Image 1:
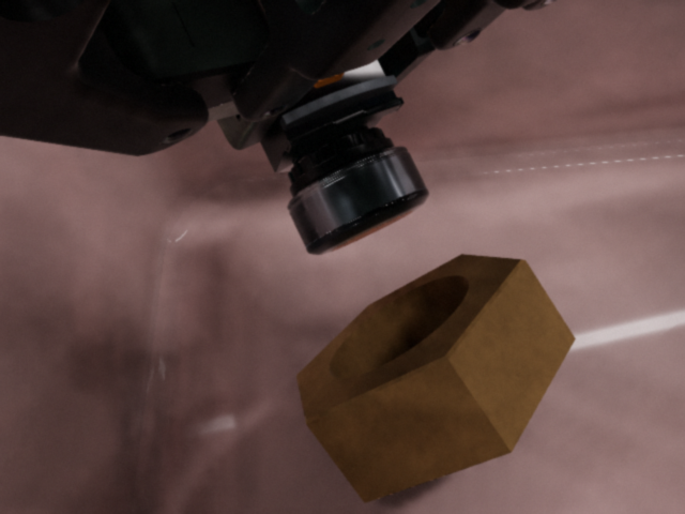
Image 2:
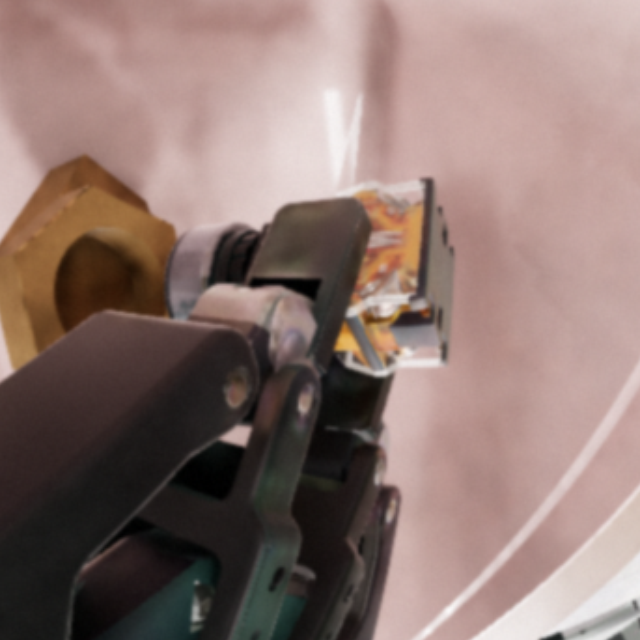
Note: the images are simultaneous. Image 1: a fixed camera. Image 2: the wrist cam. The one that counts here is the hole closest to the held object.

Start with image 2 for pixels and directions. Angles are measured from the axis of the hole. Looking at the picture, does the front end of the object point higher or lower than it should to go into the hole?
higher
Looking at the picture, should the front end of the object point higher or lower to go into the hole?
lower
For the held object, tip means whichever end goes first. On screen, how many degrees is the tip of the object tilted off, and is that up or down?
3.1°, up
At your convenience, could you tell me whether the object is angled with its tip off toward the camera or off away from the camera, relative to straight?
Toward
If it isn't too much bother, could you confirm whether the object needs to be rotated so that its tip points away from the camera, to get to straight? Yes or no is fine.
Yes
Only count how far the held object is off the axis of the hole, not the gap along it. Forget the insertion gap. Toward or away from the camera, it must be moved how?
Toward the camera
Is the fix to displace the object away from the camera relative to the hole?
No
